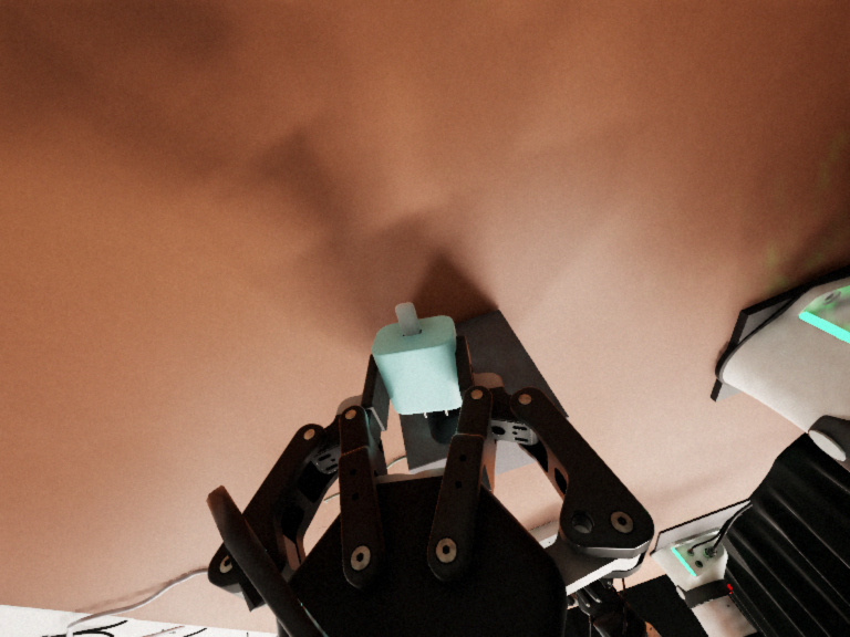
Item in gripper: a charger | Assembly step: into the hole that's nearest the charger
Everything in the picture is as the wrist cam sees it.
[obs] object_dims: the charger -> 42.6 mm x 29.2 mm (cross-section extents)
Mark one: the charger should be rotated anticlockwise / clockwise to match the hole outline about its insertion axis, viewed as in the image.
anticlockwise
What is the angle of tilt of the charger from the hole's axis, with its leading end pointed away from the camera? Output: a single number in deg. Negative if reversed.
-12.0
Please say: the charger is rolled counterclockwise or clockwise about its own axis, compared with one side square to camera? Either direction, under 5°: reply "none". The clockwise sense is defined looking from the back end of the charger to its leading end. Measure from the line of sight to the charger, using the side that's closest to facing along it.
Clockwise
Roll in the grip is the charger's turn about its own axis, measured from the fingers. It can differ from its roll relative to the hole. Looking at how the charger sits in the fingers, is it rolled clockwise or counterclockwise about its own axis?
Clockwise
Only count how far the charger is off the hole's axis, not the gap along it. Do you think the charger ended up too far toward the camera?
Yes
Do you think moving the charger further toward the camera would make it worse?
Yes
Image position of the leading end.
(436, 413)
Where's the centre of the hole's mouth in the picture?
(463, 413)
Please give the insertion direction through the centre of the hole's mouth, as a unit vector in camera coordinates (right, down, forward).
[0.24, 0.73, 0.65]
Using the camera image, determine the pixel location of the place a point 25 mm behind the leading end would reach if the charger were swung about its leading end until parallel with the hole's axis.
(427, 388)
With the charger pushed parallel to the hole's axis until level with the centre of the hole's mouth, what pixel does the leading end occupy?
(442, 427)
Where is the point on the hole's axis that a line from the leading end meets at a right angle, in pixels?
(458, 398)
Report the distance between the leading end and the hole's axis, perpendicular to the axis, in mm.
16.1
